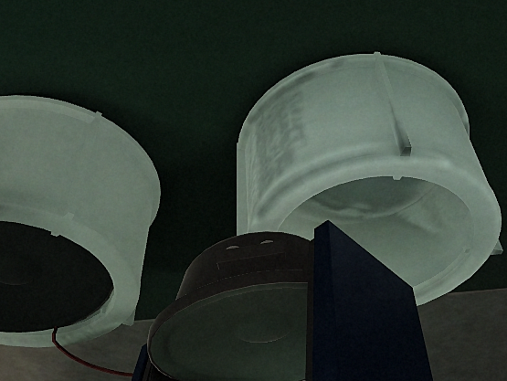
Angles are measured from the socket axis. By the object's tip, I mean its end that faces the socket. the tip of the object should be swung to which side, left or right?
right
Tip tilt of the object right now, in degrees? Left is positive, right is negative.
+4.2°
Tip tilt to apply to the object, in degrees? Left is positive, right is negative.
-4.2°
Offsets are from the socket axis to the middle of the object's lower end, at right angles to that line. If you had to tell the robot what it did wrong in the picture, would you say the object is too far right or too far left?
I'd say it's too far left.
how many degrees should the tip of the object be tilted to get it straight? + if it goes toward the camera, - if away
-5.0°
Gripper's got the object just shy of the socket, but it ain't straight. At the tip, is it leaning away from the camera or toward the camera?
Toward
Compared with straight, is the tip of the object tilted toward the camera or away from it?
The tip is tilted 5.0° toward the camera.
